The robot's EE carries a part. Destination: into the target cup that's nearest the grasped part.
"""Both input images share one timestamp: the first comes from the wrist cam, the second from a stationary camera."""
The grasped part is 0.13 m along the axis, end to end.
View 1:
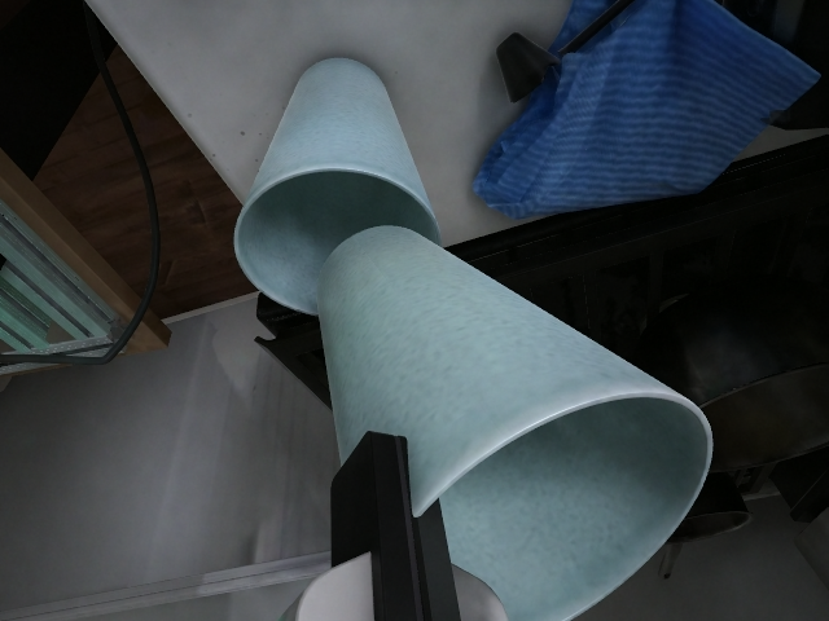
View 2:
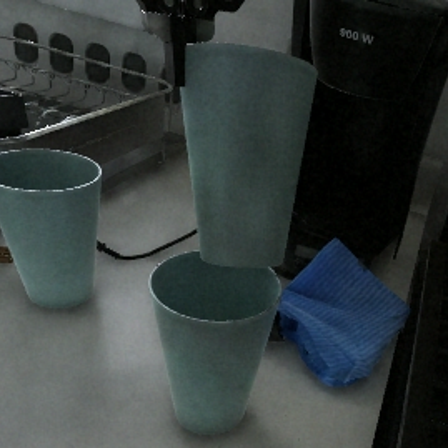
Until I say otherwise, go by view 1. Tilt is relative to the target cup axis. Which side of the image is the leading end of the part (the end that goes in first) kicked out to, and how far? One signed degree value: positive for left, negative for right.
15°

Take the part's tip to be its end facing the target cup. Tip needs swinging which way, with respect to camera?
Toward the camera.

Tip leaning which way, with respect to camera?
Away from the camera.

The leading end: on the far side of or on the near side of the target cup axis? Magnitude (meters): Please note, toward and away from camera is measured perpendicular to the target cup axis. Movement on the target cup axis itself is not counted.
0.0054 m to the far side

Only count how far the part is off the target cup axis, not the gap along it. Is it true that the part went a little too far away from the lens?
Yes
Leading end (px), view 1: (379, 285)
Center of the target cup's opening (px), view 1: (340, 254)
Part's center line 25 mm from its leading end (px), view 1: (399, 314)
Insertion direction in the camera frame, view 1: [-0.09, -0.77, 0.63]
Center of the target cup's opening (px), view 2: (218, 282)
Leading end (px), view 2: (242, 262)
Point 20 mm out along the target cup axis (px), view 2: (219, 258)
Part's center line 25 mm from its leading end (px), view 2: (243, 226)
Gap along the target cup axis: 0.0134 m
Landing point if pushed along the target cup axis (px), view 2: (241, 277)
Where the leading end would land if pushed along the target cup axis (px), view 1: (378, 263)
